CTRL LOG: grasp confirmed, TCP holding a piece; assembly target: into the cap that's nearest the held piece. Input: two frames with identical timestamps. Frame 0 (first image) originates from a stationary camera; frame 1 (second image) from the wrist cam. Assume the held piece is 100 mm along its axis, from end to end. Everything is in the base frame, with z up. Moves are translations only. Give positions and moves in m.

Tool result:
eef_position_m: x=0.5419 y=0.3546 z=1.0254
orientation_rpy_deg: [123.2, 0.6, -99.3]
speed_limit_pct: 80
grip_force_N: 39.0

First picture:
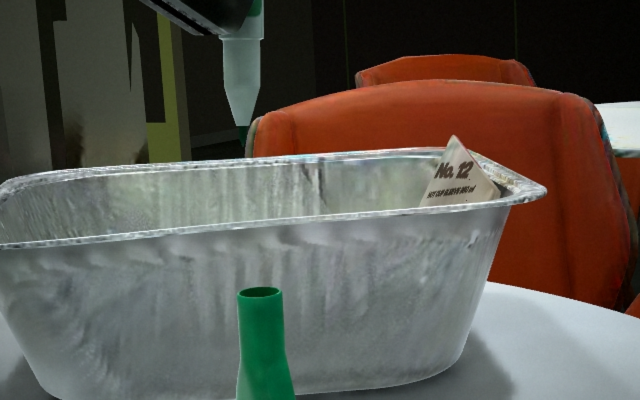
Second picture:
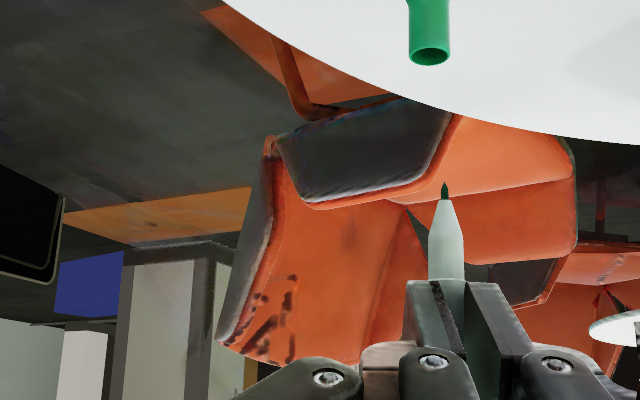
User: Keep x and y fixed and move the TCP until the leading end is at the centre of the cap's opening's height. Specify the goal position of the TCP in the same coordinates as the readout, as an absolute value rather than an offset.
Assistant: x=0.5419 y=0.3546 z=0.9915

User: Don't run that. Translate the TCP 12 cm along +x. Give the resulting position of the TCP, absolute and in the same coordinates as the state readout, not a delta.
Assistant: x=0.6619 y=0.3546 z=1.0254
